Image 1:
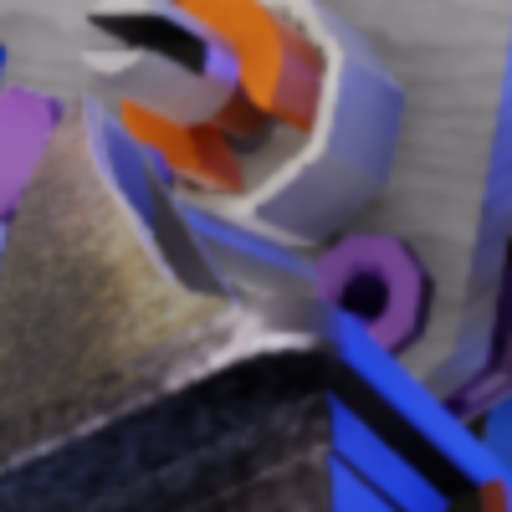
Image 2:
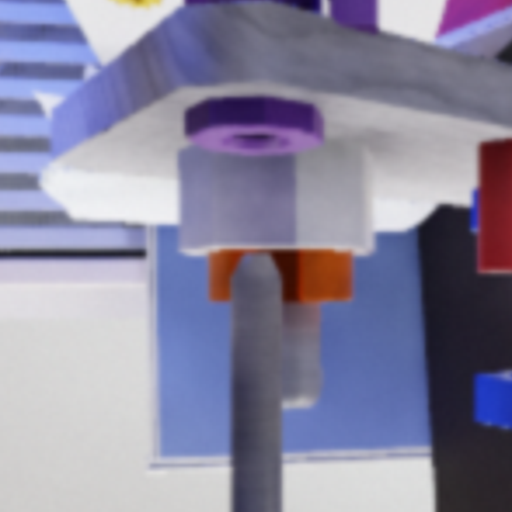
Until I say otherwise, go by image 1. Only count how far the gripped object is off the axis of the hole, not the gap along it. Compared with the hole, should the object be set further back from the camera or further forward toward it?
Further back

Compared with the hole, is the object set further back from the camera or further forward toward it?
Further forward

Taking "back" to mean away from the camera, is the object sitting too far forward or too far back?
too far forward

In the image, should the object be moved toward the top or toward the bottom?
Top

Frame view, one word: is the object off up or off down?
down

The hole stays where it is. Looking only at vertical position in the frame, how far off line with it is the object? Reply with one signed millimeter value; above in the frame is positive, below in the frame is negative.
-1 mm
